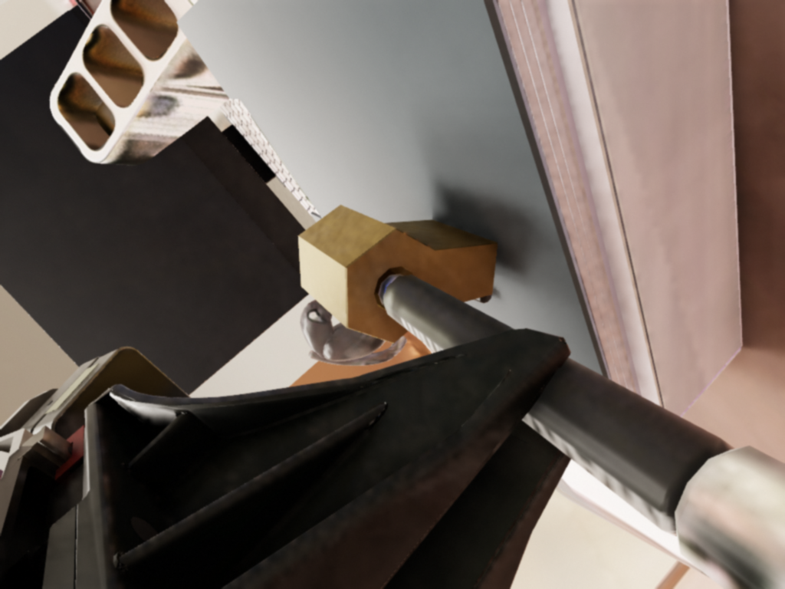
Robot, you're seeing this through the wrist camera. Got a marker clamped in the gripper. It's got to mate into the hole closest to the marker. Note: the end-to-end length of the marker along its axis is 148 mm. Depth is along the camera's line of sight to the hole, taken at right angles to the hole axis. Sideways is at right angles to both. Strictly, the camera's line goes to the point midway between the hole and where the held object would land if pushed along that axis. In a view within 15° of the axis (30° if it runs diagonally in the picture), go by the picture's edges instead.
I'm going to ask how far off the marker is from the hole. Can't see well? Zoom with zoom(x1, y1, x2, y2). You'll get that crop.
zoom(320, 190, 520, 390)
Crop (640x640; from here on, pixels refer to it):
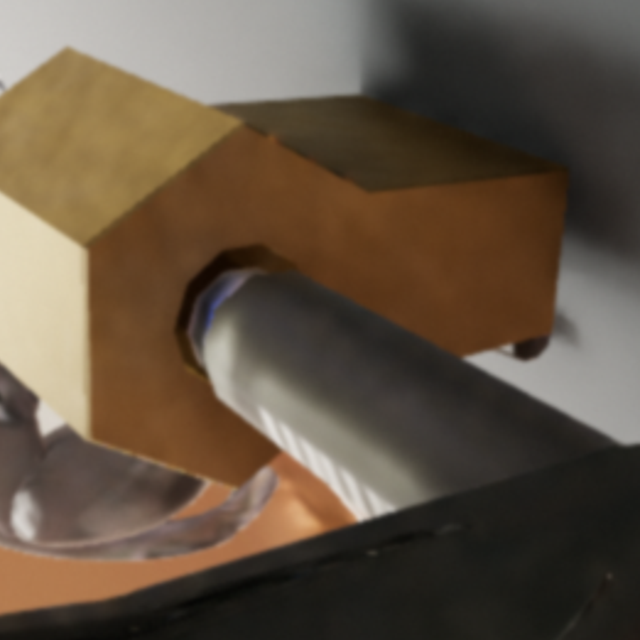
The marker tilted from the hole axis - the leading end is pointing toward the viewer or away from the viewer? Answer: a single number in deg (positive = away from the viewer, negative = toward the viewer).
9
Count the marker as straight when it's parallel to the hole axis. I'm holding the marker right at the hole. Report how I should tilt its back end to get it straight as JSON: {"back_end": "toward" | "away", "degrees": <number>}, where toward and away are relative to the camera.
{"back_end": "away", "degrees": 9}
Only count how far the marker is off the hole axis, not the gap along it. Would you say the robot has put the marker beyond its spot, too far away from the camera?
No
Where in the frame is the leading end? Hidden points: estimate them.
(237, 321)
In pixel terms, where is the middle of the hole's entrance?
(242, 316)
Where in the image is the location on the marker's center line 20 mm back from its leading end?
(323, 376)
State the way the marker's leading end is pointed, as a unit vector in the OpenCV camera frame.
[-0.40, -0.27, 0.88]
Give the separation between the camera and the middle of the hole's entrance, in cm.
16.0 cm
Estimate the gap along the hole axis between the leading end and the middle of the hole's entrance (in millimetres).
4 mm
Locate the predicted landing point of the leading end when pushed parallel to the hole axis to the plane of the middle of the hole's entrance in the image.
(220, 310)
